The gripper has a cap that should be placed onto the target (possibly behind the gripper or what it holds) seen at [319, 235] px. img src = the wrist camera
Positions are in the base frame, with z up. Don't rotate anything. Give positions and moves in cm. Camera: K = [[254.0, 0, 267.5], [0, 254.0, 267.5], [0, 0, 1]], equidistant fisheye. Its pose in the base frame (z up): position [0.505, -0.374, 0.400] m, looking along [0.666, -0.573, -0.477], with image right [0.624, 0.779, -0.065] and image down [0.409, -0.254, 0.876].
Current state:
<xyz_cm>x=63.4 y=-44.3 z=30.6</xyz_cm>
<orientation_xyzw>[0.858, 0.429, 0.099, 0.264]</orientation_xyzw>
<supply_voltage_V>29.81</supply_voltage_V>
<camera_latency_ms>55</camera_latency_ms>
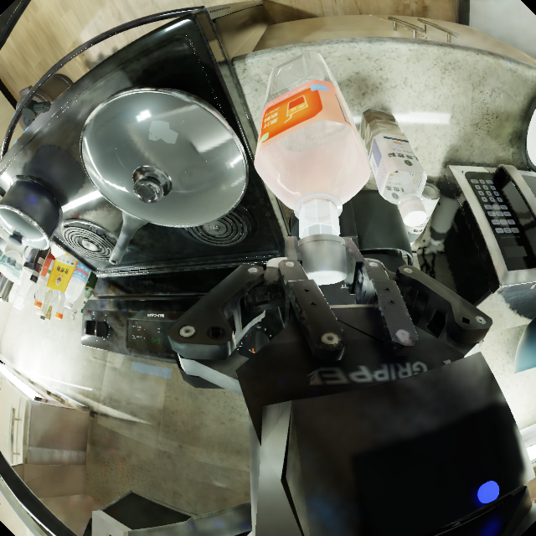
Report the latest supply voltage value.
29.81 V
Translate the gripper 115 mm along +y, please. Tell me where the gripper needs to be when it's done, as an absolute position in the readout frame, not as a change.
x=63.4 y=-32.8 z=30.6
